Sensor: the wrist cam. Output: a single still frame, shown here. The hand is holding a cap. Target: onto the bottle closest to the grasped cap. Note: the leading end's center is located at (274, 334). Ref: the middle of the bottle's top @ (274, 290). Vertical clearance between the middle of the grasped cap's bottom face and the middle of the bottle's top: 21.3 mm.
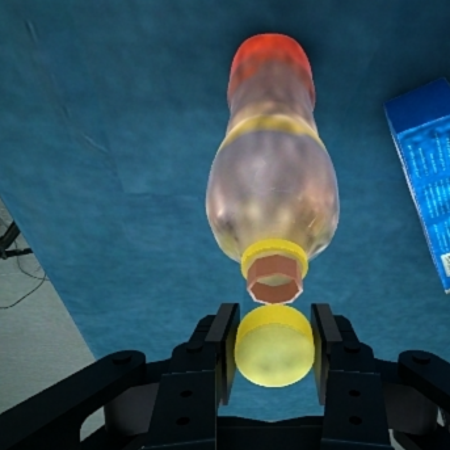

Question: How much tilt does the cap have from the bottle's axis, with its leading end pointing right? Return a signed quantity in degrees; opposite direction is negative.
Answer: 0.2

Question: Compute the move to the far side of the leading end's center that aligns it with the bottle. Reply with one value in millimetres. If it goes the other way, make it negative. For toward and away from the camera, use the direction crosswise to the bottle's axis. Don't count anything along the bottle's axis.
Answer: -0.3

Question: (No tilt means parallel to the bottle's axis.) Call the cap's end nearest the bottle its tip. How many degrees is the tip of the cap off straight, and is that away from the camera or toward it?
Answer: 23.5°, away from the camera

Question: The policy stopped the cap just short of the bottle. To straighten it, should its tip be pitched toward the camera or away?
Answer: Its tip should be pitched toward the camera.
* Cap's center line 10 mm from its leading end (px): (274, 351)
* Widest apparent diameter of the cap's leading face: 75 px
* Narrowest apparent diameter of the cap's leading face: 61 px
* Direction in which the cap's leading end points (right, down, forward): [-0.04, -0.41, 0.91]
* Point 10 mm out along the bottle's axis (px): (275, 309)
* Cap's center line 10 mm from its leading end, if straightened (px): (275, 358)
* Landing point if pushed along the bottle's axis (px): (273, 290)
